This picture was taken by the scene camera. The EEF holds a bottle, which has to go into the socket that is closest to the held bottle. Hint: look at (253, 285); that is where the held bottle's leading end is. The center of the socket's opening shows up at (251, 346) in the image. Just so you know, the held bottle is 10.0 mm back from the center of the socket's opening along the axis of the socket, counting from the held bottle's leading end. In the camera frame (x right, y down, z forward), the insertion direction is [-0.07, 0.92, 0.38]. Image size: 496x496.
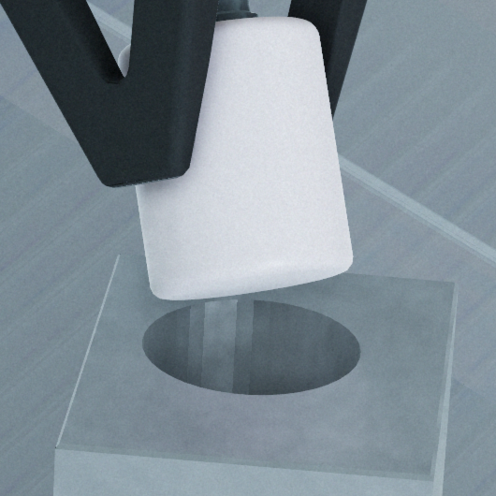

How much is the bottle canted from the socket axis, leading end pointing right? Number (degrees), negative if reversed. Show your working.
Leading end at (253, 285)
30 mm back along its center line: (224, 87)
If it were straight, that would be at (264, 98)
The difference has a component of 41.2 px left
At about 6.8 px/mm, that's 41.2 / 6.8 = 6.1 mm
Its tail end leans asin(6.1 / 30) = 12° that way, so its leading end points right
Answer: +12
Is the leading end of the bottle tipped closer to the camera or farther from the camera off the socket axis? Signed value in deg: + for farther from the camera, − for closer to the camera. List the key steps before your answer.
If it were straight, the bottle would be seen about 65° from end-on
It's seen about 95° from end-on
Its tail end leans 95 - 65 = 30° farther from the camera, so its leading end points closer to the camera
Answer: -30
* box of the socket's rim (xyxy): [142, 299, 360, 395]
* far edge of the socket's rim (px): (254, 299)
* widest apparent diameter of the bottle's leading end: 202 px
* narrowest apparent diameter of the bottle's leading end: 17 px
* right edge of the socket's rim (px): (360, 351)
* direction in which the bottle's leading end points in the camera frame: [0.15, 0.98, -0.11]
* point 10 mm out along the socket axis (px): (255, 285)
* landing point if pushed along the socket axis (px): (250, 345)
